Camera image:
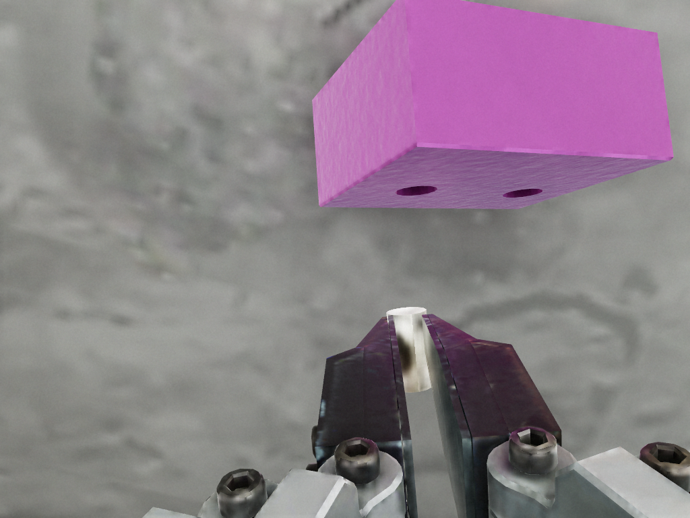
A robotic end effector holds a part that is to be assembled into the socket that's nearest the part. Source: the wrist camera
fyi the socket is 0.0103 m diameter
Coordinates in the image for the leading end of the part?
[406, 311]
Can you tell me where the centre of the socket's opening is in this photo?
[416, 190]
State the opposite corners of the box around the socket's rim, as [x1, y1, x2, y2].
[395, 185, 437, 195]
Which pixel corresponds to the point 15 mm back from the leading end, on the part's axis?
[412, 374]
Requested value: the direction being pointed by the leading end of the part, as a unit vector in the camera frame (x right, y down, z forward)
[-0.10, -0.99, -0.09]
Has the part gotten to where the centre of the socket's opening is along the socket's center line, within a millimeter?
no
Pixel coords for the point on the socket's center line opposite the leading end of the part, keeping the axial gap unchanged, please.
[426, 309]
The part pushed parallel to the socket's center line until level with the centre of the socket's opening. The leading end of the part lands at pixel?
[396, 186]
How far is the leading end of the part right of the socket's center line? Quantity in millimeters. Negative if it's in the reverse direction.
-4.6
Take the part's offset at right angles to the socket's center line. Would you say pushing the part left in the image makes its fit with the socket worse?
Yes
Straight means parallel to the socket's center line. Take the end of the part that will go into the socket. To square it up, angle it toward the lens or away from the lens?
Away from the lens
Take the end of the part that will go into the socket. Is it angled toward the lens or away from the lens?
Toward the lens
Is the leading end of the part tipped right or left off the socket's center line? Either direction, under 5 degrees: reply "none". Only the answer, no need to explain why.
none
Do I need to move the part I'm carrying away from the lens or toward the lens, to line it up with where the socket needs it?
I need to move it away from the lens.
